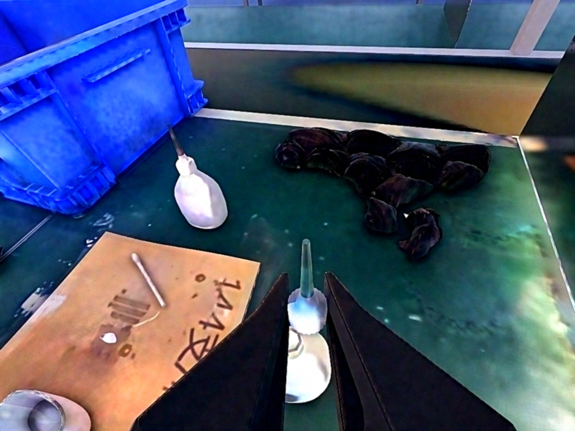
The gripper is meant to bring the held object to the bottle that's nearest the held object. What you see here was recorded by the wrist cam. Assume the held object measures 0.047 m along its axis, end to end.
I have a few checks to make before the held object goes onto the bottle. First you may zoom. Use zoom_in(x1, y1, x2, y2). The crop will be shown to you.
zoom_in(240, 260, 370, 390)
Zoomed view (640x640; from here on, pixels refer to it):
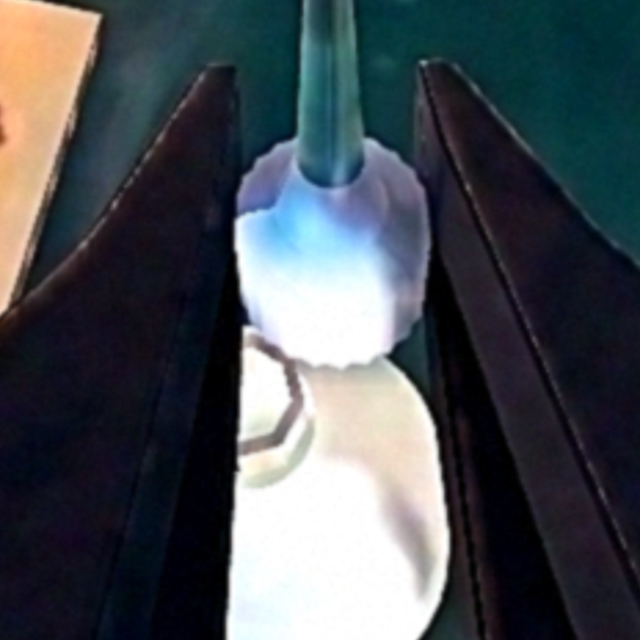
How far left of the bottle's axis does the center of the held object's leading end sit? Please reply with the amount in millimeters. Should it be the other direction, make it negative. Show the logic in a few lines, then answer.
Lower end at [332, 274], bottle at [245, 393]
Gap along the axis ≈ 33.6 mm
Pushed straight on, it lands at [336, 398]
Its miss has a component of 89.7 px right
Scale that way ≈ 9.59 px/mm
Offset = 89.7 / 9.59 = 9.4 mm
=> -9.4
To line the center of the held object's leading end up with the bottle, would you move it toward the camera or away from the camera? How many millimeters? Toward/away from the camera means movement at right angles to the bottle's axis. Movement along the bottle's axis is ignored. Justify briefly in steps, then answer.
Lower end at [332, 274], bottle at [245, 393]
Gap along the axis ≈ 33.6 mm
Pushed straight on, it lands at [336, 398]
Its miss has a component of 15.2 px toward the camera
Scale that way ≈ 10.13 px/mm
Offset = 15.2 / 10.13 = 1.5 mm
=> away, 1.5 mm
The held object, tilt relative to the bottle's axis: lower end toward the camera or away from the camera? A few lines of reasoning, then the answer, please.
Lower end at [332, 274]
30 mm back along its center line: [328, 68]
If it were straight, that would be at [327, 105]
The difference has a component of 38.0 px away from the camera
At about 13.13 px/mm, that's 38.0 / 13.13 = 2.9 mm
Its upper end leans asin(2.9 / 30) = 6° that way, so its lower end points toward the camera
=> toward
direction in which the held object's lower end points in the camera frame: [0.06, 0.73, 0.68]
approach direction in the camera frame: [0.07, 0.66, 0.75]
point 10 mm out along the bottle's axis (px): [239, 361]
